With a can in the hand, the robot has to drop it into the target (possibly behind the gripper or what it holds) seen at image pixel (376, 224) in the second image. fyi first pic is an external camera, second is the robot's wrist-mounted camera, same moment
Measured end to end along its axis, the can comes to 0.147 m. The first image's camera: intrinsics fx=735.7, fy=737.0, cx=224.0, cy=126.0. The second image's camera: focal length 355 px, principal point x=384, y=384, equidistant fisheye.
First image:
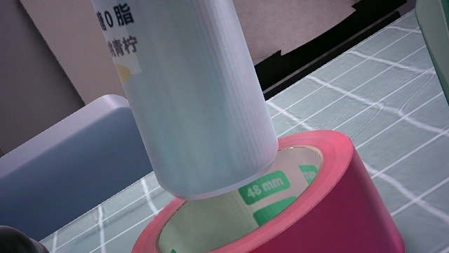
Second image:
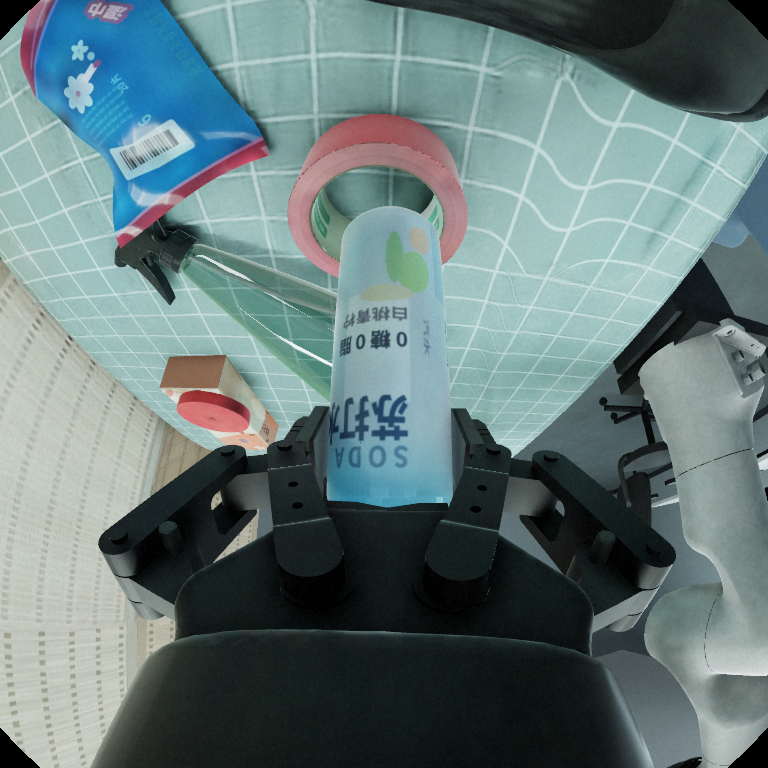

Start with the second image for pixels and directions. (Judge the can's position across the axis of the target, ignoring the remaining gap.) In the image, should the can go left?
Yes
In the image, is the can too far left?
No
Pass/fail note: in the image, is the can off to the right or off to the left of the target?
Off to the right
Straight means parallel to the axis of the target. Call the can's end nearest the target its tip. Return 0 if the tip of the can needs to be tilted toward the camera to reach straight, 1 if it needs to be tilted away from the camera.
1
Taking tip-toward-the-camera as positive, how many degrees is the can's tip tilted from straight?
11 degrees
